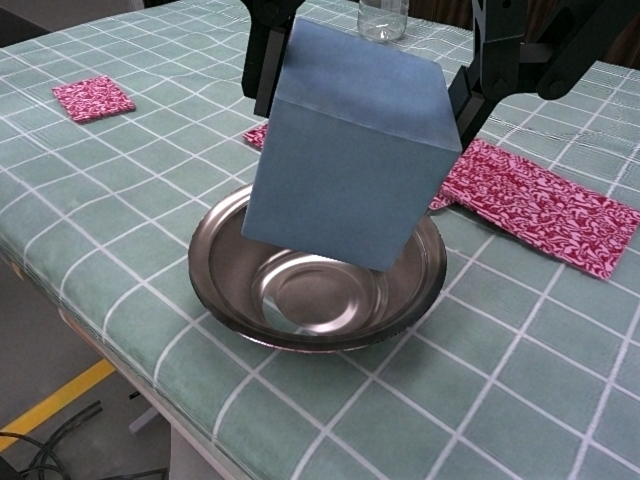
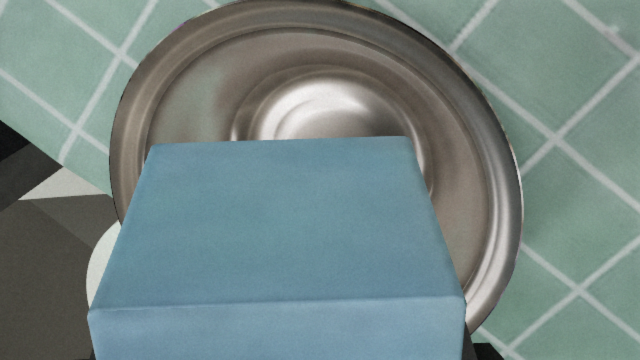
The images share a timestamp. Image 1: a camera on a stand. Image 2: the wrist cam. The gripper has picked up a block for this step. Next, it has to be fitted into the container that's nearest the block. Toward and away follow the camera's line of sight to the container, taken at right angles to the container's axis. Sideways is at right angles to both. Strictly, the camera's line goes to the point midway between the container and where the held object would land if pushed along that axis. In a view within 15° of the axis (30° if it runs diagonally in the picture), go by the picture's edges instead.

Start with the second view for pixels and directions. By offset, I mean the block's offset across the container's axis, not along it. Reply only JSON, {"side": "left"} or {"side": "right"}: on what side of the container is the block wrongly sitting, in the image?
{"side": "right"}
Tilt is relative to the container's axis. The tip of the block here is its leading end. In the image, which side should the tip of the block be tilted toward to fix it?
Right
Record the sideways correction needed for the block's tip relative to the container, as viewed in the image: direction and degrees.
Right, 15°
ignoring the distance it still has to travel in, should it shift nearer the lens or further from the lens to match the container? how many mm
further from the lens, 1 mm
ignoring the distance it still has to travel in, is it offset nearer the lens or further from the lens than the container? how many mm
nearer the lens, 1 mm
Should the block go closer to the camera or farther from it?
Farther
